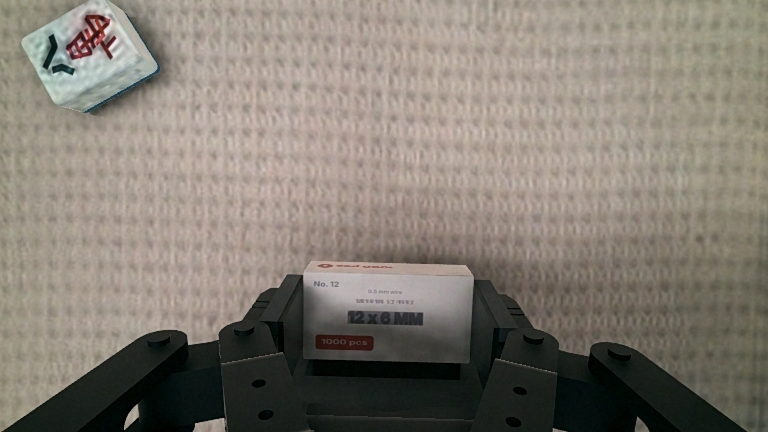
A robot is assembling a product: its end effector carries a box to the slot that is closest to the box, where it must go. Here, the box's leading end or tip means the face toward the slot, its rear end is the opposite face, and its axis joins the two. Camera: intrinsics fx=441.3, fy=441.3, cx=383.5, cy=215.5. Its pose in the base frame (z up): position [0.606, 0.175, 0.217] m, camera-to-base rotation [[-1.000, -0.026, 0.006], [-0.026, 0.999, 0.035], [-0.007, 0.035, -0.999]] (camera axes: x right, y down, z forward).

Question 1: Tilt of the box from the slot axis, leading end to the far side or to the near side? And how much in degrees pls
9° to the near side

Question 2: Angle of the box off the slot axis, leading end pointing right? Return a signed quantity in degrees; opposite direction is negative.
0

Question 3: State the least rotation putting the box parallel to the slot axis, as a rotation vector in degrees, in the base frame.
[-9, 0, 0]

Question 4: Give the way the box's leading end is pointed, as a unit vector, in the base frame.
[0.00, 1.00, -0.10]

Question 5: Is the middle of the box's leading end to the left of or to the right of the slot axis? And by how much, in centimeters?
0.02 cm left

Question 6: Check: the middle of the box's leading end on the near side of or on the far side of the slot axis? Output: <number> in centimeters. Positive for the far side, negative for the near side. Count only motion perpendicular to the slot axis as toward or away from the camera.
-0.35

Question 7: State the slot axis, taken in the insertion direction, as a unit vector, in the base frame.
[0.00, 0.97, -0.25]

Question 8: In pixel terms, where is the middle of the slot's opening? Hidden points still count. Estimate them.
[386, 363]

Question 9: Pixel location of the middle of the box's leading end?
[386, 351]

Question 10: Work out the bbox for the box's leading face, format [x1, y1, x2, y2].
[302, 340, 469, 364]

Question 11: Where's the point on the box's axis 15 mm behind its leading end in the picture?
[387, 310]

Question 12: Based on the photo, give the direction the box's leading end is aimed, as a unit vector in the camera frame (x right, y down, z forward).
[-0.03, 0.99, 0.13]

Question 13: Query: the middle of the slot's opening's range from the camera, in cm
16.7 cm

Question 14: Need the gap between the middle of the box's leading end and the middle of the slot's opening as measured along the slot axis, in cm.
0.72

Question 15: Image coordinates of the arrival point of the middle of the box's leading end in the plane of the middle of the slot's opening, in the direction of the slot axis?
[385, 369]

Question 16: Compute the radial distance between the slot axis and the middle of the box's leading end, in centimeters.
0.35
